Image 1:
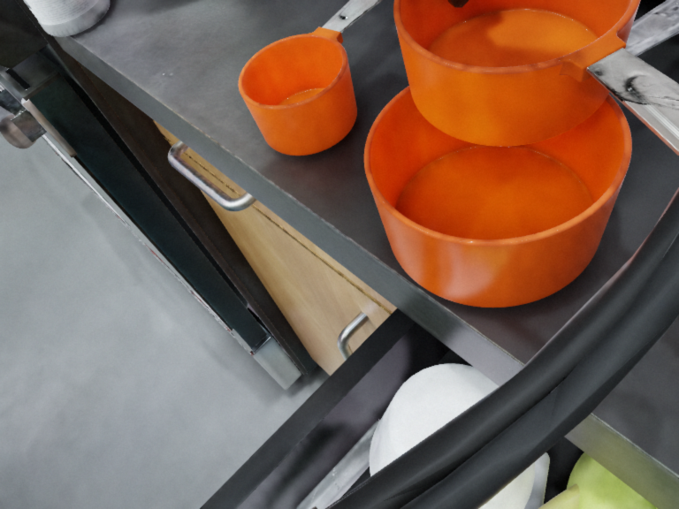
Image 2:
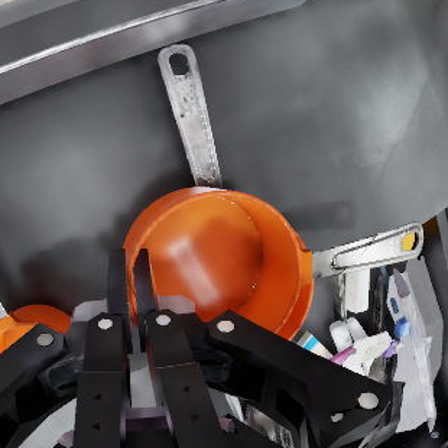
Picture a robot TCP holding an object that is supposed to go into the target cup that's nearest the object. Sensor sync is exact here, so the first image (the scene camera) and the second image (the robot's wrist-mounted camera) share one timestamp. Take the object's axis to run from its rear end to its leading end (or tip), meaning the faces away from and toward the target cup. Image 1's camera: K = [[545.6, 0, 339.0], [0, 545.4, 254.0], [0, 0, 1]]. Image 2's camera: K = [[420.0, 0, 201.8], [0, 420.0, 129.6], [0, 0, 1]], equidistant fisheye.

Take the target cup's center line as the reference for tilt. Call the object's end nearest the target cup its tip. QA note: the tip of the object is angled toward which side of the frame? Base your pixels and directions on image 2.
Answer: Left
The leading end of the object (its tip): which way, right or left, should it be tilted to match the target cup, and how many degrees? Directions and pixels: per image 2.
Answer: Right, 3°
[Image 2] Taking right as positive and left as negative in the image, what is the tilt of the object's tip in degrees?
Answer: -3°
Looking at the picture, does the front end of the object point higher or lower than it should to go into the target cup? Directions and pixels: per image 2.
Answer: higher
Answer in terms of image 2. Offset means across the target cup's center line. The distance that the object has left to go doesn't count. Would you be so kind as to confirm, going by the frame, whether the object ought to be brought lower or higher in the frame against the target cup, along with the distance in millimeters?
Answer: Lower, 19.8 mm
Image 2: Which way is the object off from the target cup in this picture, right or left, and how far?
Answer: Left, 20.5 mm
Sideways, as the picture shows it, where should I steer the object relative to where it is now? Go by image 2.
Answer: Further right
